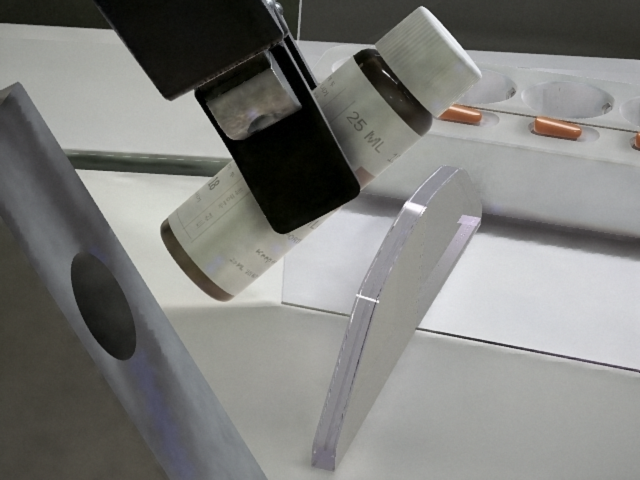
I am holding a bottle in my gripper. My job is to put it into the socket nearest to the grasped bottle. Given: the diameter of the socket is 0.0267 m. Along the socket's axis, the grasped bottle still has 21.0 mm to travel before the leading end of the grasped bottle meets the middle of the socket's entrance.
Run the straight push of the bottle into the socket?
Not yet. Tilt the bottle's back end 16 degrees down in the image and 7 degrees toward the camera, pivoting on its leading end. Shift the bottle 6 mm toward the camera. Then slide it straight in.
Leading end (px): (191, 265)
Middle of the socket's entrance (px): (104, 305)
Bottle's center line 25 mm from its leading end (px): (273, 194)
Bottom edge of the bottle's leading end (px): (224, 305)
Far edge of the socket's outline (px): (125, 296)
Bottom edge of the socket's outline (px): (128, 359)
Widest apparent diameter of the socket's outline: 118 px
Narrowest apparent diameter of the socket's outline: 48 px
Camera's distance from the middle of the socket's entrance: 45.0 cm
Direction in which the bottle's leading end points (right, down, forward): [-0.75, 0.64, 0.18]
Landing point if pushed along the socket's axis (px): (113, 301)
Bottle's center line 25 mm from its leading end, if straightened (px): (287, 222)
